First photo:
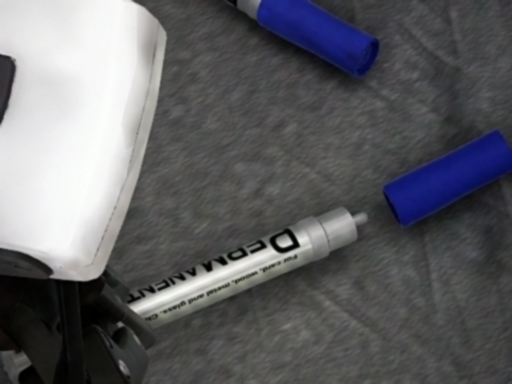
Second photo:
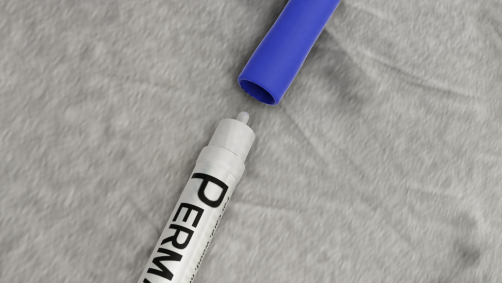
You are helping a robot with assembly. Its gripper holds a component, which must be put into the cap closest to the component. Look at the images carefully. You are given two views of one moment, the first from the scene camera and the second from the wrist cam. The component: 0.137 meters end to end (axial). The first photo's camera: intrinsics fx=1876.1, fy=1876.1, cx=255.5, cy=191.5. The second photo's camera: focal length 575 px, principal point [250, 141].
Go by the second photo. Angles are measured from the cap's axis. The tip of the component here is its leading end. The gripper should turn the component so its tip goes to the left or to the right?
So the tip goes to the right.

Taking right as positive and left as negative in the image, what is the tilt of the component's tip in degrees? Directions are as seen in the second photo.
-6°

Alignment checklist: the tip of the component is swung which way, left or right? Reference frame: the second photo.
left

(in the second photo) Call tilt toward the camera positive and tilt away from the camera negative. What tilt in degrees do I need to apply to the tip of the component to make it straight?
+15°

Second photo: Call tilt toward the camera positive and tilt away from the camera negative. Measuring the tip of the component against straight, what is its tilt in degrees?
-15°

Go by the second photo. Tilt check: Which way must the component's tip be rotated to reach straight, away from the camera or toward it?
The tip must be rotated 15° toward the camera.

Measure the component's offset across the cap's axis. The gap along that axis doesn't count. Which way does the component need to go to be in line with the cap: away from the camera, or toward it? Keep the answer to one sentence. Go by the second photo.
It needs to go away from the camera.

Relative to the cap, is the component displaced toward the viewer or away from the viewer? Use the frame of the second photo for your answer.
Toward the viewer
